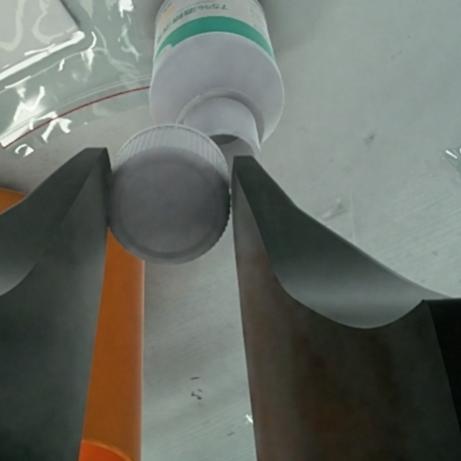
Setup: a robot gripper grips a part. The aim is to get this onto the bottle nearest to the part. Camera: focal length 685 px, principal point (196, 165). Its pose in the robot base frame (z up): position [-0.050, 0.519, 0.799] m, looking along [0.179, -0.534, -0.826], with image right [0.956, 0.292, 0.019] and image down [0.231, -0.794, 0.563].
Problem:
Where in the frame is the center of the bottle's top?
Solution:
(222, 162)

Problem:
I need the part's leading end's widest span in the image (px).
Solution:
117

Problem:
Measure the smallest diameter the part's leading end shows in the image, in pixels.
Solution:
110

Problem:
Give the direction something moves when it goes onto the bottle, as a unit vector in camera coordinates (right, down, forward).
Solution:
[-0.02, -0.56, 0.83]

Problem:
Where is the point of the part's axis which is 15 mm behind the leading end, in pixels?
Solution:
(167, 200)

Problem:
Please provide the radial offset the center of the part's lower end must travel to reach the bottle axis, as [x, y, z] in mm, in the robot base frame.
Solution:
[18.3, -10.9, 0.0]

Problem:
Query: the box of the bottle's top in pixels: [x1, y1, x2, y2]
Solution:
[183, 129, 261, 194]

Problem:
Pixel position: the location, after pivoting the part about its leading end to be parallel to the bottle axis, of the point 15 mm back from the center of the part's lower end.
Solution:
(169, 218)

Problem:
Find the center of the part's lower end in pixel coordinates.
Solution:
(170, 179)

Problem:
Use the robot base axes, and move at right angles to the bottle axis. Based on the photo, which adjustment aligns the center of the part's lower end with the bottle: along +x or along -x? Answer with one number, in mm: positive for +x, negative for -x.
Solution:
18

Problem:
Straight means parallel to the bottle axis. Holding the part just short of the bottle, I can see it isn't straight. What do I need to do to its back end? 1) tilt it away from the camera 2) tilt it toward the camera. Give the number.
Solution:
1

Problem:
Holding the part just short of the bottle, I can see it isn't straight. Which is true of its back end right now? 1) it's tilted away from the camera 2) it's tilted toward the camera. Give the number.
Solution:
2

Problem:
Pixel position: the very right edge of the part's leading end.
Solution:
(228, 177)

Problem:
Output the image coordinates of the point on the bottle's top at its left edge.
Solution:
(182, 164)

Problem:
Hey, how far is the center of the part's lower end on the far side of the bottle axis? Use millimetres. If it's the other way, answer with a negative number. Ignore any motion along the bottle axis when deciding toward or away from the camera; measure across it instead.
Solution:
-16

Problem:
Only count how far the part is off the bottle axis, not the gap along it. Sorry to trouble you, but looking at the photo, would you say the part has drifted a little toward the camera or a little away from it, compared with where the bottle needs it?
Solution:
toward
